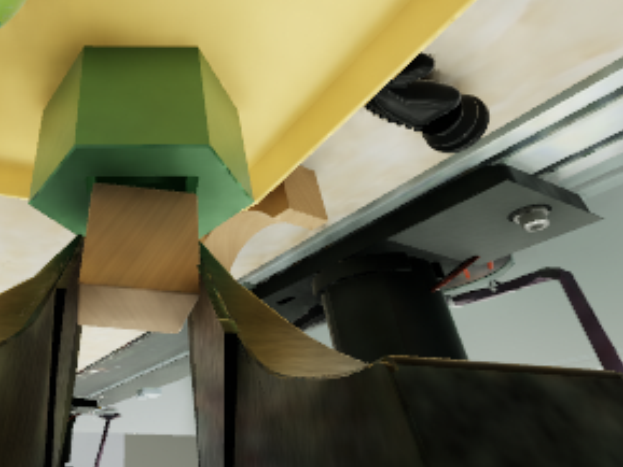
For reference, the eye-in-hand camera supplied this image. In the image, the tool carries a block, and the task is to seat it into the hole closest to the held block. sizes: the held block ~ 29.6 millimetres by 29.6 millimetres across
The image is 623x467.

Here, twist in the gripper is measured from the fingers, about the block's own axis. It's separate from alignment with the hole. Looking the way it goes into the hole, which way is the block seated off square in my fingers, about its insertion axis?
Clockwise
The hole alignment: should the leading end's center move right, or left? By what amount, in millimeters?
right, 1 mm
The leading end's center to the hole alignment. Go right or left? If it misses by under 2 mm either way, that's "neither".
neither
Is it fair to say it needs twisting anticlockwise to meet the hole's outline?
Yes
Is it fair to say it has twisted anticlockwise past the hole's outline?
No
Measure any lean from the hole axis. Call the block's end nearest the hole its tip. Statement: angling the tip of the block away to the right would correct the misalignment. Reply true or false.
false
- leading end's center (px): x=139, y=214
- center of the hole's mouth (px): x=141, y=204
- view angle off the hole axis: 61°
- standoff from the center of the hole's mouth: 3 mm
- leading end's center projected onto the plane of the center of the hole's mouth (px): x=139, y=205
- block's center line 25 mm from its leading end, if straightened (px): x=140, y=296
